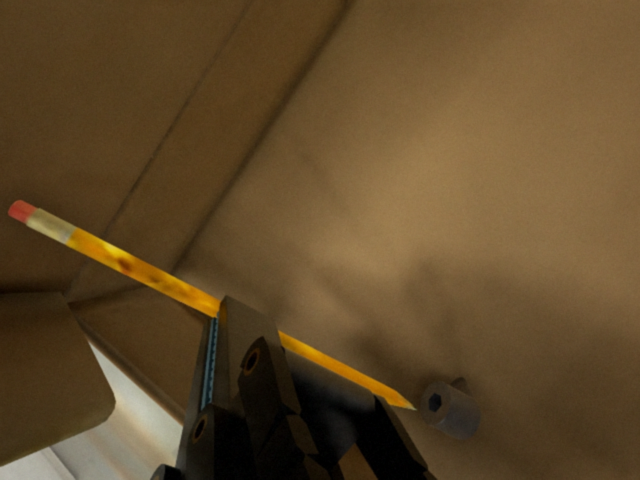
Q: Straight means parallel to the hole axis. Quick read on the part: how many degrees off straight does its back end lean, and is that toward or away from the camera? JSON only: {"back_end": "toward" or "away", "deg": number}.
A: {"back_end": "toward", "deg": 7}

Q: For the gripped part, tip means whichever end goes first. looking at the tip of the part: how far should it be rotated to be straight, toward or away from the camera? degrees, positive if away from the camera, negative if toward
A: -7°

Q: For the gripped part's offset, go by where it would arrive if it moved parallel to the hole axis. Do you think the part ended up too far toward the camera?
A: No

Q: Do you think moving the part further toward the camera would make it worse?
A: No

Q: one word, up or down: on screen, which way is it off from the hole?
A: down

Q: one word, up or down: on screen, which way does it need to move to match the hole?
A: up
